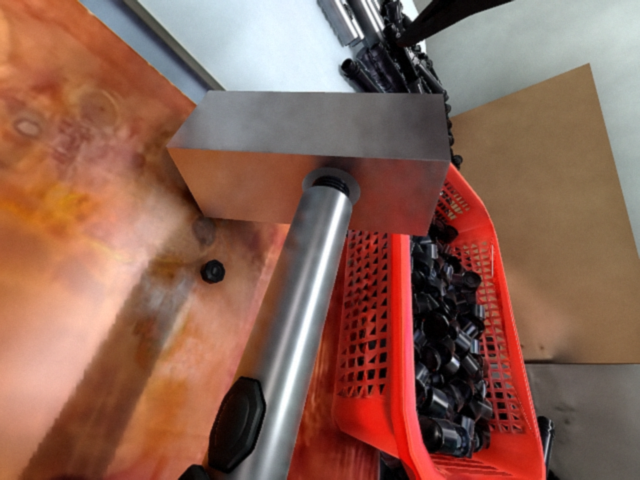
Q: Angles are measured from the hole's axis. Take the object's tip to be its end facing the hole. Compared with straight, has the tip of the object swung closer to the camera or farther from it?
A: closer
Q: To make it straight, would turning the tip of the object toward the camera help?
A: No
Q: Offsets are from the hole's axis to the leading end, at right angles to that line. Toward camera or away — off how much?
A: 5.1 mm toward the camera.
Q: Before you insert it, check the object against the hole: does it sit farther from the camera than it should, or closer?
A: Closer
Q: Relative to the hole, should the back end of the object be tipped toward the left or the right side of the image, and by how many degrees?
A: Toward the right side, 4 degrees
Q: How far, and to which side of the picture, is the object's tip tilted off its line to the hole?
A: 4° to the right
